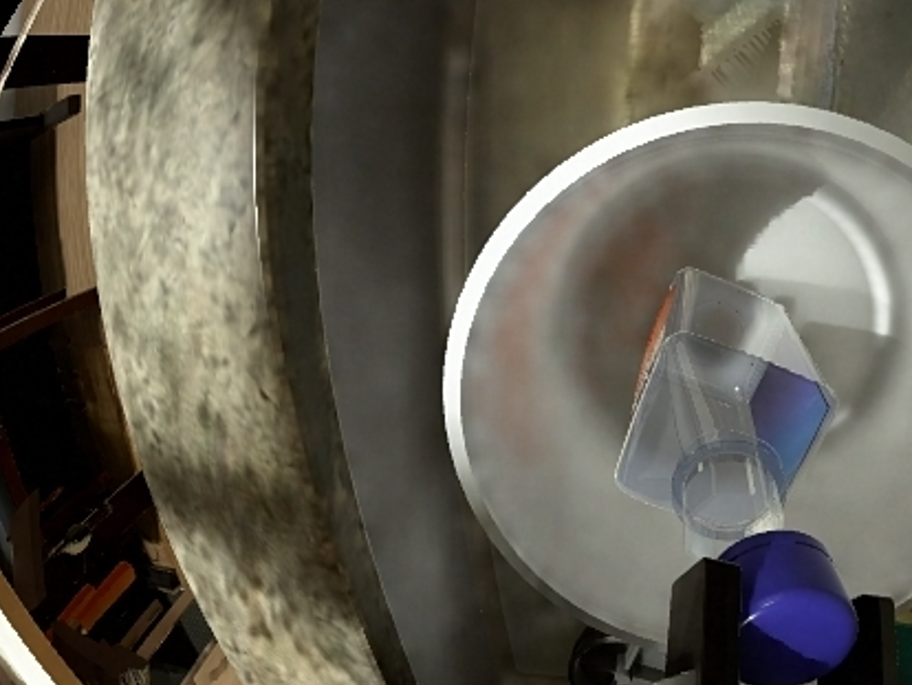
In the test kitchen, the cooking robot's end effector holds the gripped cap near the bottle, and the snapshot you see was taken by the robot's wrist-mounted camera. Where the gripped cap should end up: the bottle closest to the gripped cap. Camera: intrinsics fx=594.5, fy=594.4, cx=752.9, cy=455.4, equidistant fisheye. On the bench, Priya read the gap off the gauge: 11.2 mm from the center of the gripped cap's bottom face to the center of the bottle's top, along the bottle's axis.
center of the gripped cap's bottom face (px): (770, 582)
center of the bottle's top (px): (733, 535)
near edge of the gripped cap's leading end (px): (764, 531)
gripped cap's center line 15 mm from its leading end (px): (785, 627)
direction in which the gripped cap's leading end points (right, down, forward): [-0.20, -0.49, 0.85]
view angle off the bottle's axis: 36 degrees
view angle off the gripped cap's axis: 44 degrees
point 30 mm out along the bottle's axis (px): (742, 619)
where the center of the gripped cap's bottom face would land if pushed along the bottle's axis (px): (765, 554)
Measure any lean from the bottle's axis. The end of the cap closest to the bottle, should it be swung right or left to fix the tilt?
It should be swung right.
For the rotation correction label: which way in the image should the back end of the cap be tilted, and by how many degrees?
Left, 6°
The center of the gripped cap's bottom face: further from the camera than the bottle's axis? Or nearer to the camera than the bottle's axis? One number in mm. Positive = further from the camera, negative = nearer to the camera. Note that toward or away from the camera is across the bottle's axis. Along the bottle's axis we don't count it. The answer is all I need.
+7.4
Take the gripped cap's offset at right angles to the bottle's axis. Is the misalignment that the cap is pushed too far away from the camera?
Yes
